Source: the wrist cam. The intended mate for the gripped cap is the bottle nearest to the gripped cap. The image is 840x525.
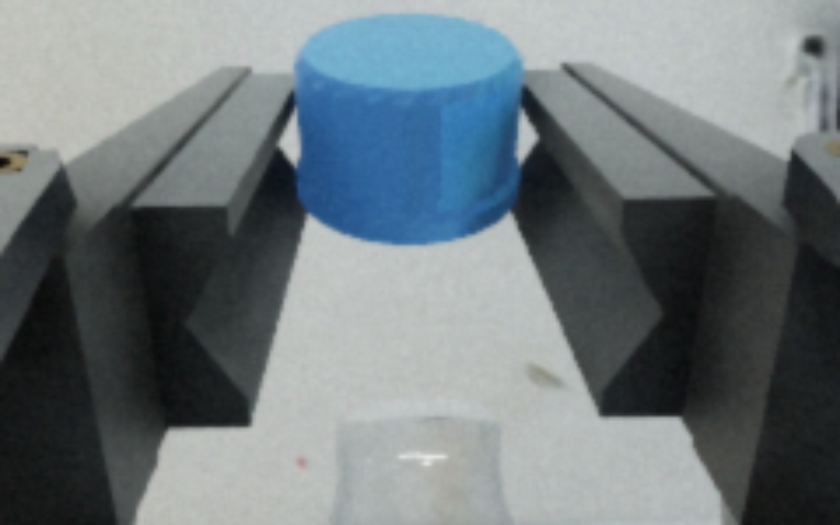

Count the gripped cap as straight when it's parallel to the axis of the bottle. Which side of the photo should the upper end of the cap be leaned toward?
The left.
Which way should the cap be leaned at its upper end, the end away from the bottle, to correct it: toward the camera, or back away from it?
Back away from it
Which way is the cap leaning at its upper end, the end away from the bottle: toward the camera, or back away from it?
Toward the camera
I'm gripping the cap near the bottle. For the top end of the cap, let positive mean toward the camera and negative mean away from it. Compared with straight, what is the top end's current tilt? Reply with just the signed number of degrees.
27
